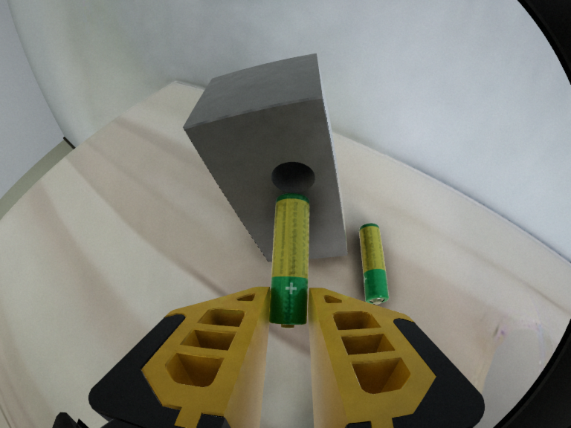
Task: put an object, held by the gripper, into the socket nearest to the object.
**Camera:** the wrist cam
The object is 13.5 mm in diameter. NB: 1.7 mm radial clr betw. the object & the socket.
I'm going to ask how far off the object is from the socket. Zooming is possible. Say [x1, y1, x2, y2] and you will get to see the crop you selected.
[180, 130, 390, 340]
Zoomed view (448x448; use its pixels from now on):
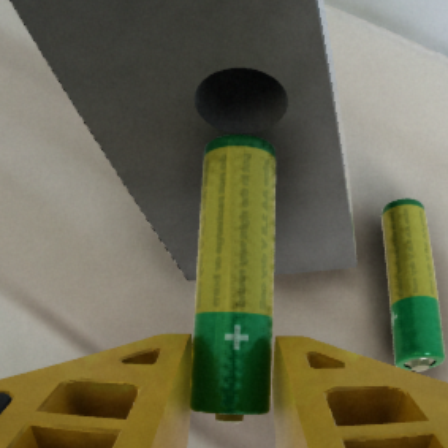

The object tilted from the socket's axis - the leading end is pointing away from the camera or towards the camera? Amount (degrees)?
Towards, 16 deg

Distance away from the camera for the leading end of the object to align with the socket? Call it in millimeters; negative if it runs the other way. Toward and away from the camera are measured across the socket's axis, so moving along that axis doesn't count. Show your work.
Leading end at (240, 145), socket at (241, 102)
Gap along the axis ≈ 2.3 mm
Pushed straight in, it lands at (240, 136)
Its miss has a component of 34.2 px away from the camera
Scale that way ≈ 3.64 px/mm
Offset = 34.2 / 3.64 = 9.4 mm
=> -9.4

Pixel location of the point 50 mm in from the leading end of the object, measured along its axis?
(229, 418)

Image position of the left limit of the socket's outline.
(194, 100)

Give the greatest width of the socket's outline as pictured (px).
94 px

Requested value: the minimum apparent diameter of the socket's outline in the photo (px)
65 px

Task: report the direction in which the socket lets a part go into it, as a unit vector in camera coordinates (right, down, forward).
[0.05, -0.80, 0.60]

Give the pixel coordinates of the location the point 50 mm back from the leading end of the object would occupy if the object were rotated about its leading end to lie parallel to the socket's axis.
(227, 410)
